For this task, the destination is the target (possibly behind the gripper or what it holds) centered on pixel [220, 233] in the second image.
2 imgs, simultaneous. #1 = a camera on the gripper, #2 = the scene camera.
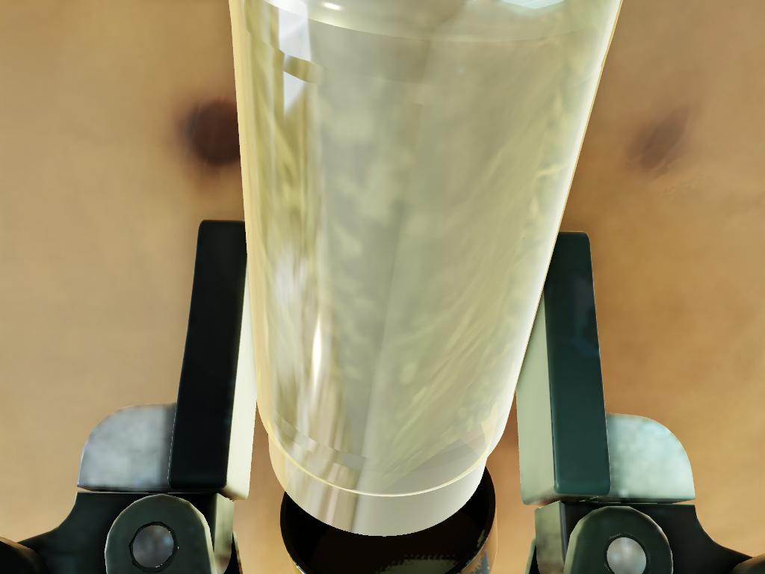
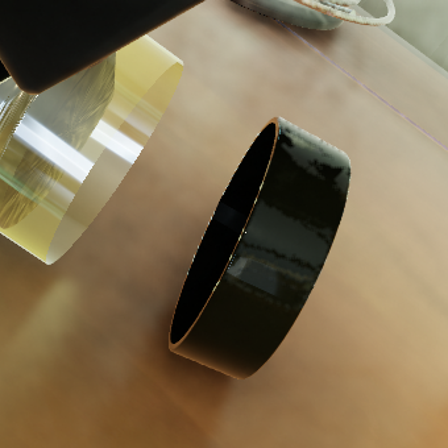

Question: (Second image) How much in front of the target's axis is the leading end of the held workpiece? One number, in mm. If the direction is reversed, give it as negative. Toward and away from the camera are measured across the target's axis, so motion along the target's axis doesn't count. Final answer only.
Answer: +0.3

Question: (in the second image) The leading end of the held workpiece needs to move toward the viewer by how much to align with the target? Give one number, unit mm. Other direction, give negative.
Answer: -0.3

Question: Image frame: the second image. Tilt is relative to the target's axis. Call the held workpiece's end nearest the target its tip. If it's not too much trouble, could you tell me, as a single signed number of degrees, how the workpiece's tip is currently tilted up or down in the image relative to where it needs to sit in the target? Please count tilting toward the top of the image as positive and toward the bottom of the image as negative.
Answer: -9.6°

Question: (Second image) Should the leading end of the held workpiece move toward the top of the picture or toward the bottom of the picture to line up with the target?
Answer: Down

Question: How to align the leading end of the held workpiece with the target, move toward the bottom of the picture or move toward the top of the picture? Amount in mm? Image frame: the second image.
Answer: Down, 2.8 mm

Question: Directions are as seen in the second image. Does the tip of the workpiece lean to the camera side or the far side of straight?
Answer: It leans to the camera side, by 7.4°.

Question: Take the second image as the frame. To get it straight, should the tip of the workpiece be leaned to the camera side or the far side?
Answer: Lean it 7.4° to the far side.
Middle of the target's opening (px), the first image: (386, 498)
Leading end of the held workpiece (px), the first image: (378, 437)
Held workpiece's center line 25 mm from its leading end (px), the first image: (388, 340)
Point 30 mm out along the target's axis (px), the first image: (366, 390)
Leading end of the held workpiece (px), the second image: (115, 164)
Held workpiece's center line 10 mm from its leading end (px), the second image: (63, 128)
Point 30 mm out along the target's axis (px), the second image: (53, 154)
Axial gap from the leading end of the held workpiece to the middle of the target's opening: 20.4 mm
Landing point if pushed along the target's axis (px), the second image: (227, 219)
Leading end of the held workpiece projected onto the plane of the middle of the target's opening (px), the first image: (391, 508)
